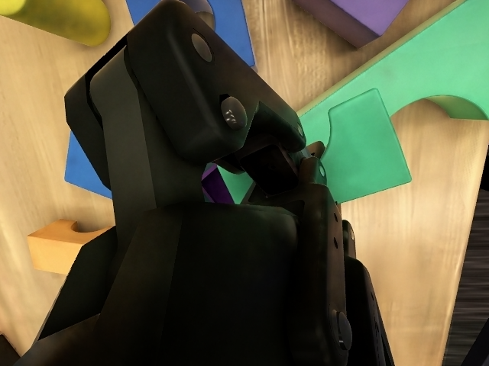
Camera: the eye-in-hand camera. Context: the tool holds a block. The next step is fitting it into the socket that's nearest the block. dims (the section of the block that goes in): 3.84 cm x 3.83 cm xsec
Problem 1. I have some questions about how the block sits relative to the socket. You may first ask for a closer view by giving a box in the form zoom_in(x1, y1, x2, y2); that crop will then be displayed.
zoom_in(130, 10, 430, 310)
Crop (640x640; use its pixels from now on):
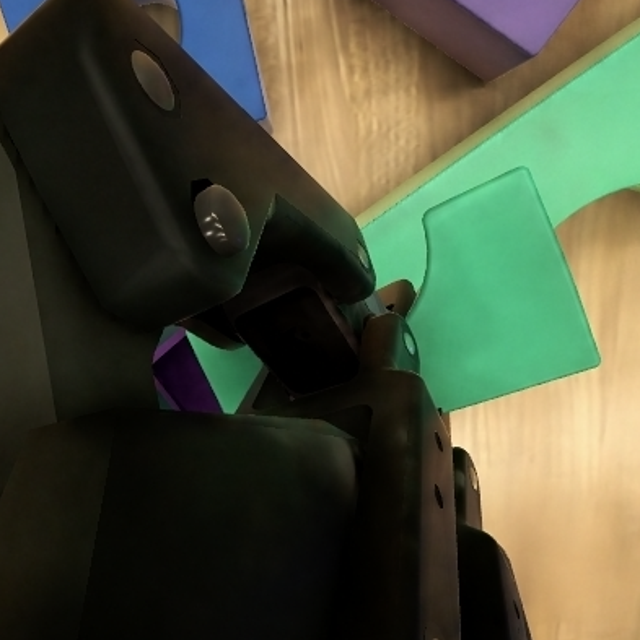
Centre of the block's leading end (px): (242, 377)
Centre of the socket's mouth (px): (219, 394)
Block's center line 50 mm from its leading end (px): (425, 306)
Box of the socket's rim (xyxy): [147, 319, 275, 483]
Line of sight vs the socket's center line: 58.0 deg
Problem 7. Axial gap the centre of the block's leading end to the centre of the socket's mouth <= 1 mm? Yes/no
No
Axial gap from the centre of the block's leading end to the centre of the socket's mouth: 13.7 mm
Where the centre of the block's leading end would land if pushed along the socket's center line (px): (206, 399)
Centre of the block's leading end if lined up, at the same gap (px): (255, 372)
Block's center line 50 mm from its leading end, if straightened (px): (409, 275)
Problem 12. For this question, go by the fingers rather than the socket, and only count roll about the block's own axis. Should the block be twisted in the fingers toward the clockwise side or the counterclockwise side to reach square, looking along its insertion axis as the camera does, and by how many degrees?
the counterclockwise side, 10.4 degrees
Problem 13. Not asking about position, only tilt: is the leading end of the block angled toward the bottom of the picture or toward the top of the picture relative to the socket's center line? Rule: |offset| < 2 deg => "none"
Up
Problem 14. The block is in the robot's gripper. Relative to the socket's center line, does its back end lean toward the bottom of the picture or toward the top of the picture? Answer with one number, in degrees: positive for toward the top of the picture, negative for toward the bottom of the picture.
-9.1
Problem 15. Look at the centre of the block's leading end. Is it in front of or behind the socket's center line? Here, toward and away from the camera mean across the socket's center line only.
In front
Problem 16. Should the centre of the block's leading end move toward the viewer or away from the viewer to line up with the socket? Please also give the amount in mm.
Away, 7.6 mm
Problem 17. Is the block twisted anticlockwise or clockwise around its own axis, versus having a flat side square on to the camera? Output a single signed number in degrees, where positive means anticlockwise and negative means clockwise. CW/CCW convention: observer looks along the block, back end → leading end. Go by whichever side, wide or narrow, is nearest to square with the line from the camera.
8.3
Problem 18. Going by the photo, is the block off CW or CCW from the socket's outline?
It's off 7.8° CW.
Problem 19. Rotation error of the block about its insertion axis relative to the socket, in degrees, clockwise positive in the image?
+7.8
